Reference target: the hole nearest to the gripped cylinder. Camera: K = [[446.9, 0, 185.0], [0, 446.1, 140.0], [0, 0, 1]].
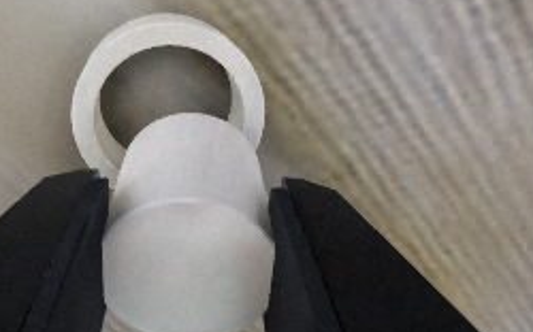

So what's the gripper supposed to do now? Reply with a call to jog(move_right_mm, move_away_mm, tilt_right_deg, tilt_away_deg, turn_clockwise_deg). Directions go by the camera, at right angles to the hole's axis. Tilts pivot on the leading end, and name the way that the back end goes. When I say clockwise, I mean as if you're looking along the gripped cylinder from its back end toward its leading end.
jog(-1.8, -11.2, 8, -3, 0)
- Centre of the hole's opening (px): (170, 121)
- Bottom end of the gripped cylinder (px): (190, 175)
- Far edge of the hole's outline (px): (185, 187)
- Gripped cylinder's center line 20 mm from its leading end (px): (188, 233)
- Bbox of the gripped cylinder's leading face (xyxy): [123, 112, 259, 229]
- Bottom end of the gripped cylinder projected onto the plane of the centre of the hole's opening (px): (188, 165)
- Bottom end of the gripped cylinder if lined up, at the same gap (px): (171, 129)
